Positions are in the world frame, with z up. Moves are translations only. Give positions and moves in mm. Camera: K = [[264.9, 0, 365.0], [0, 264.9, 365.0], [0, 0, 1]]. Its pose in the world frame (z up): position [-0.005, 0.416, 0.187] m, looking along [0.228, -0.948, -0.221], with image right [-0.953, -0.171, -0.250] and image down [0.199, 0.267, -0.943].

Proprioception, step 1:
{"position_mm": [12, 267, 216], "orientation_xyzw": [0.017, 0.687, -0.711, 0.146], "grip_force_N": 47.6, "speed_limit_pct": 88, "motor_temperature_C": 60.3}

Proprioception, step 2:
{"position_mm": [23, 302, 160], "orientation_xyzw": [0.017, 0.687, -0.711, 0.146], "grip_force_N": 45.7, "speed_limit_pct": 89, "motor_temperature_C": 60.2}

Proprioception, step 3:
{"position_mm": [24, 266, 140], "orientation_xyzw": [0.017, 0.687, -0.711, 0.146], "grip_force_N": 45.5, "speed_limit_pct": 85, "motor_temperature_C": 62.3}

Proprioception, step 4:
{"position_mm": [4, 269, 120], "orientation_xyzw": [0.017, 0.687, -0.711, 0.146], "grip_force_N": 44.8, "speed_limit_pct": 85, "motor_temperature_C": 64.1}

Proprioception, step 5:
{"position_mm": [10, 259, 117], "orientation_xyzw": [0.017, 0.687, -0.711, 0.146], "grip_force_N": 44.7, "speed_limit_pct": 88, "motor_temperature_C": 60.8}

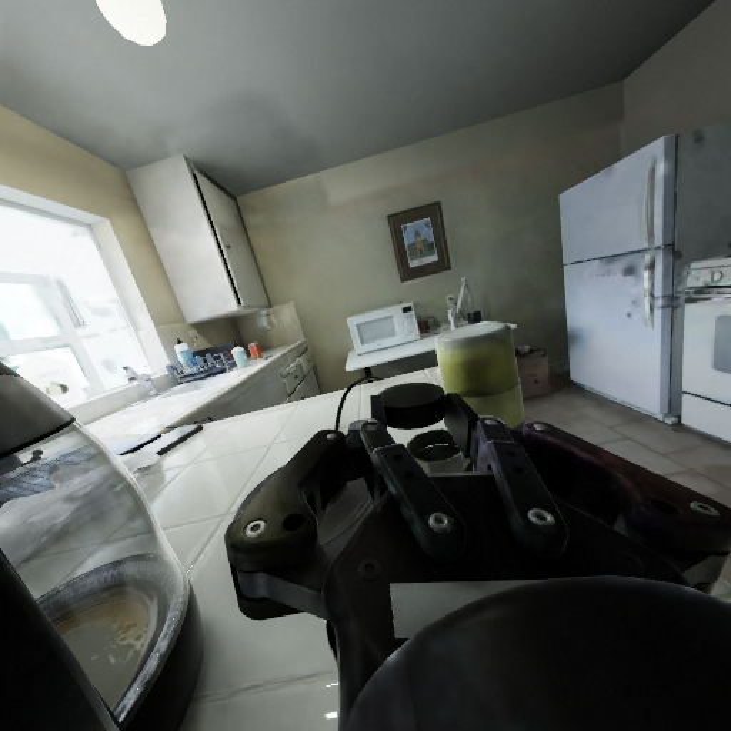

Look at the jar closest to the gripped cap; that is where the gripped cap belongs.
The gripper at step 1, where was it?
[12, 267, 216]
